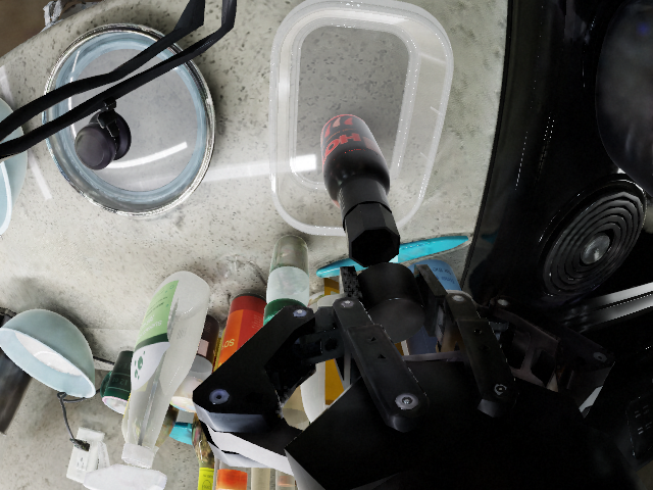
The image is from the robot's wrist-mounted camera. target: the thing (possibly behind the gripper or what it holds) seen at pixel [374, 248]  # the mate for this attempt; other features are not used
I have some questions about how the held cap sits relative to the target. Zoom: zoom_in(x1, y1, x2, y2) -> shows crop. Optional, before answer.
zoom_in(260, 170, 450, 360)
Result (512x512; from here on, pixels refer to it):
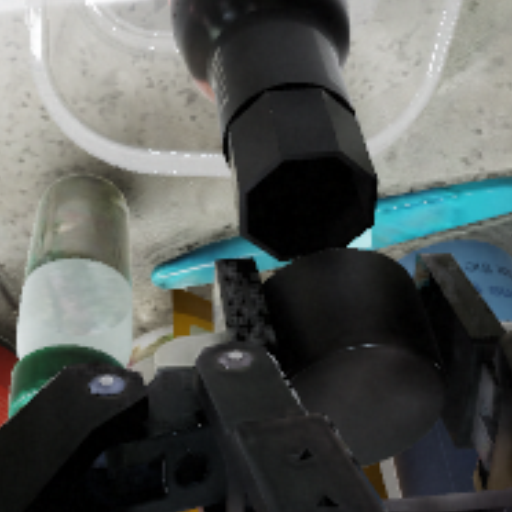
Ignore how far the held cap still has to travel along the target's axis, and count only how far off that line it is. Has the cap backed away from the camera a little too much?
Yes
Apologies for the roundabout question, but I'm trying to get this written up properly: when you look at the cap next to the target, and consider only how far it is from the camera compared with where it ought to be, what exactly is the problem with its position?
It's too far from the camera
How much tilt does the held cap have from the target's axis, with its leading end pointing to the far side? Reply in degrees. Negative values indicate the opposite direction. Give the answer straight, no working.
6
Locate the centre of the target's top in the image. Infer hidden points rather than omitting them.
(308, 209)
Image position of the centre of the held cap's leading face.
(332, 316)
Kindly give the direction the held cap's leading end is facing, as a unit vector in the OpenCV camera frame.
[-0.03, -0.55, 0.83]
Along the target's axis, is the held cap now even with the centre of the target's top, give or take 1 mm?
No
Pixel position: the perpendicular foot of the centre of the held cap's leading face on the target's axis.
(321, 260)
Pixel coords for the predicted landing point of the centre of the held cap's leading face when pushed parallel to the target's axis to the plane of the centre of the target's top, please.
(320, 264)
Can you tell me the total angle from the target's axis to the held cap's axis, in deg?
6 deg
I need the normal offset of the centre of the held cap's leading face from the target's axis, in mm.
15.6 mm
